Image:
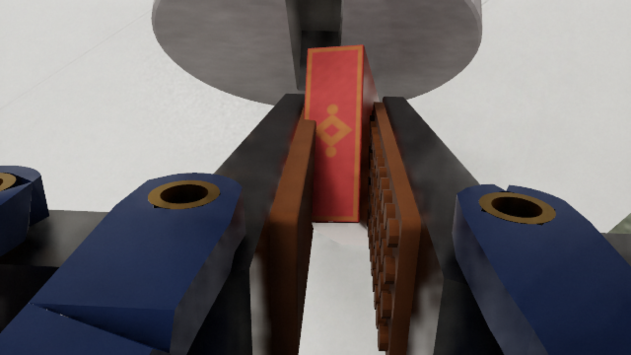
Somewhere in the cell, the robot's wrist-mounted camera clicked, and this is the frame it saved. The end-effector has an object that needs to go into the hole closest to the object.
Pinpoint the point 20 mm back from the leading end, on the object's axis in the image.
(350, 180)

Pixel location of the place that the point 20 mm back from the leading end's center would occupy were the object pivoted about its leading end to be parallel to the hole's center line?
(351, 180)

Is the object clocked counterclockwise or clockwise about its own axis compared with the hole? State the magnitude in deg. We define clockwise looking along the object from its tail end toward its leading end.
12° counterclockwise

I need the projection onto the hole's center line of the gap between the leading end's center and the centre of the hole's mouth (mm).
12.5

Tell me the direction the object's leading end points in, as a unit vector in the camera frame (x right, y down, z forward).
[0.05, -0.97, 0.22]

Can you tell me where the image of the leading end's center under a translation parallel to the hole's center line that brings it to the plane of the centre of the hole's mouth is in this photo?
(355, 41)

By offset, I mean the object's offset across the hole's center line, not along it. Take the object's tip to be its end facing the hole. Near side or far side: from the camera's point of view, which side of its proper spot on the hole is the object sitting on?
Near side

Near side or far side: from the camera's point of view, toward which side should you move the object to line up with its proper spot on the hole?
Far side

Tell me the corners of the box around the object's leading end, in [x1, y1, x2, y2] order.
[307, 43, 385, 125]

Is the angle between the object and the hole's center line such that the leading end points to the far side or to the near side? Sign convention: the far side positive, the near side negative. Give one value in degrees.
-1

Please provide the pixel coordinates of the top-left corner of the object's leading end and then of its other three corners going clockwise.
(307, 47), (364, 43), (385, 123), (346, 125)

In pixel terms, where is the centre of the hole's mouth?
(316, 53)

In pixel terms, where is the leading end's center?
(353, 92)
